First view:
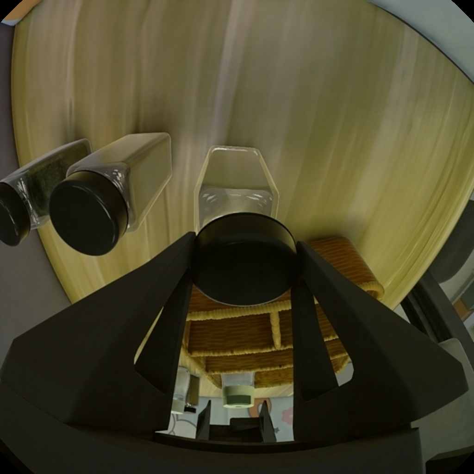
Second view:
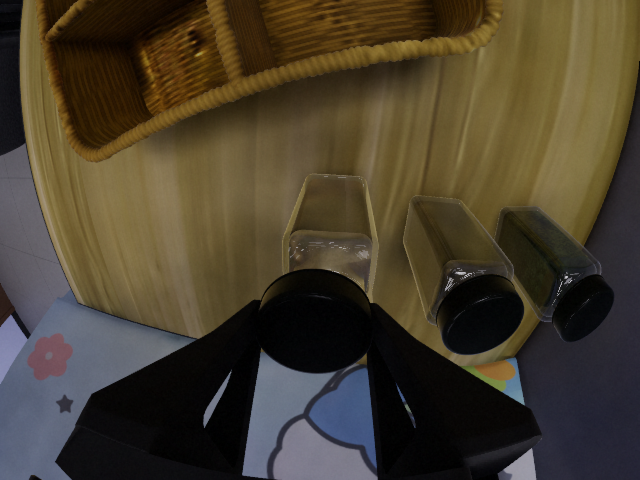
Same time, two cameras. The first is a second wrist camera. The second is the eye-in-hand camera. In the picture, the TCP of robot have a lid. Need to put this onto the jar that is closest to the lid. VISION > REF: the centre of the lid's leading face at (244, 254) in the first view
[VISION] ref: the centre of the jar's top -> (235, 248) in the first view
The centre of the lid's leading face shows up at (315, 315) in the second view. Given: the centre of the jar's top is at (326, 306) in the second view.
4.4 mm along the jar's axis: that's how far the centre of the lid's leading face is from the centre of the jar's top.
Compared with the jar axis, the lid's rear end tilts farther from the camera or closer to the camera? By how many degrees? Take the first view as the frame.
5 degrees farther
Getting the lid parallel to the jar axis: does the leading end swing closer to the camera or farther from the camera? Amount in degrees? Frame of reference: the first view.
5 degrees farther
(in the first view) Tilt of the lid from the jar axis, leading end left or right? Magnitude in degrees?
1 degree right
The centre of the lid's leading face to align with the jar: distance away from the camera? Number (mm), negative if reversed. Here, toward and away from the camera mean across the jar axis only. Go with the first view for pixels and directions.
0.3
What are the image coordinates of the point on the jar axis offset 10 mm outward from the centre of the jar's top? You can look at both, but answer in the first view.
(235, 264)
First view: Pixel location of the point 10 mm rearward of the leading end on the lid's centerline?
(244, 272)
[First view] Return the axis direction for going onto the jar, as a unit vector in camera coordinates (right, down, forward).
[-0.02, -0.59, 0.80]
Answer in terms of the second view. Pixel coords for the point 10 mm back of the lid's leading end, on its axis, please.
(313, 333)
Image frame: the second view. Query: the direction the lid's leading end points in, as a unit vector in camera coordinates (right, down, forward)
[0.06, -0.44, 0.90]
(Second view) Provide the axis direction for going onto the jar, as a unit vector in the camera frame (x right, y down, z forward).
[0.07, -0.51, 0.86]
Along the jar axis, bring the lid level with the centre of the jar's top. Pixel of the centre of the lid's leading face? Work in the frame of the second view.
(316, 307)
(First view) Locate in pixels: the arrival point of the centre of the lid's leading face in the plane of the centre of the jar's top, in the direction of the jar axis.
(243, 247)
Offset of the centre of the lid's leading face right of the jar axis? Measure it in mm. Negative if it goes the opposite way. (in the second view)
-3.8
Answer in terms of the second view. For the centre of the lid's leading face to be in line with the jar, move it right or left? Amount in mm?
3.8 mm right
